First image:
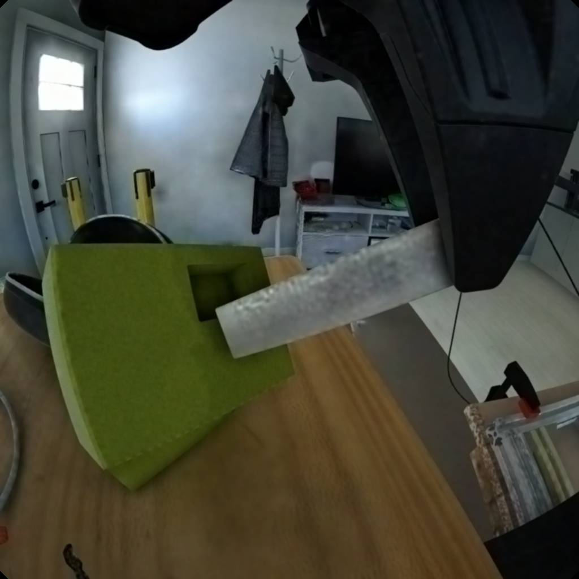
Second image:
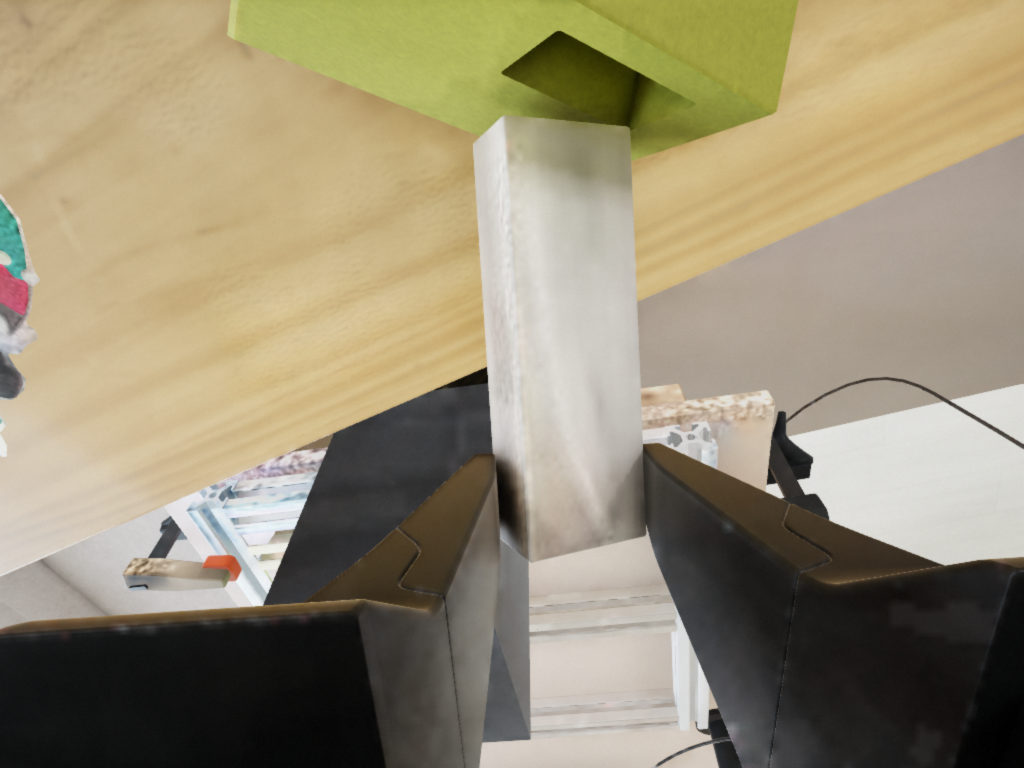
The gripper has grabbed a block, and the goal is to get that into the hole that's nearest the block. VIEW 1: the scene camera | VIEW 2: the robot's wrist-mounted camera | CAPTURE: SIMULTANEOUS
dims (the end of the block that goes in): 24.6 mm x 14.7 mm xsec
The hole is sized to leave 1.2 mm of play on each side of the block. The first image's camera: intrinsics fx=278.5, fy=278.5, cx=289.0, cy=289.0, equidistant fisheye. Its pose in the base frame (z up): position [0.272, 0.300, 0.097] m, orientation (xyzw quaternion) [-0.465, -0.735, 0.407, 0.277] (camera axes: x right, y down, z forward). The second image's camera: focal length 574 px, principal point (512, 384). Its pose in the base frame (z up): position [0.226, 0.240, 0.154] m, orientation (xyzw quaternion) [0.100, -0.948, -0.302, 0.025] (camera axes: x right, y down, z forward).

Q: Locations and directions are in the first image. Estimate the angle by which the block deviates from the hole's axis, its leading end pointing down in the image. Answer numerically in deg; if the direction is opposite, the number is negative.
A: 3
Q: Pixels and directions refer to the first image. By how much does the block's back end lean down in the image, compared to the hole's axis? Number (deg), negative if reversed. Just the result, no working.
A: -3
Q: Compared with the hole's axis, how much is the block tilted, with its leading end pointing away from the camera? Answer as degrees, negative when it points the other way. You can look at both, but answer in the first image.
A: -14
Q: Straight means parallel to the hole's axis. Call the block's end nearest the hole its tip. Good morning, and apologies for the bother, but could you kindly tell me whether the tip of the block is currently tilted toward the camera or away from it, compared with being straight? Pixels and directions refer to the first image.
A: Toward
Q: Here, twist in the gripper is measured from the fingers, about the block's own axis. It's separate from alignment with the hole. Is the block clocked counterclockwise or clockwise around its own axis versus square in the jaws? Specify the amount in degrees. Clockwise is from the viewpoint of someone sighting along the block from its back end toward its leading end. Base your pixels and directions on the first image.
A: 22° clockwise
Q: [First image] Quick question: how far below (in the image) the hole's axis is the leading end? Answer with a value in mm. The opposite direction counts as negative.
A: 12.5
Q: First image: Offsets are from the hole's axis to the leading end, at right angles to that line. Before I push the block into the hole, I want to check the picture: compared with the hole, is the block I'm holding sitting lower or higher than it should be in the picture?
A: lower
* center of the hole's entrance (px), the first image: (226, 289)
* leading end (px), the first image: (244, 324)
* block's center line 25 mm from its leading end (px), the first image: (318, 298)
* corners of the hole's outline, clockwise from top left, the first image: (186, 264), (248, 263), (260, 308), (199, 322)
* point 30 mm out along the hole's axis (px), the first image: (302, 258)
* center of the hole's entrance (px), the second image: (597, 88)
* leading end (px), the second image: (550, 134)
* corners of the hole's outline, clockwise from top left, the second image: (499, 73), (557, 28), (697, 104), (627, 132)
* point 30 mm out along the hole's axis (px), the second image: (563, 274)
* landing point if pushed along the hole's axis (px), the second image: (554, 111)
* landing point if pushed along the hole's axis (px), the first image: (235, 327)
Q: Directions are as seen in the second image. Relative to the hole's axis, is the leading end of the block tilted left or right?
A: left
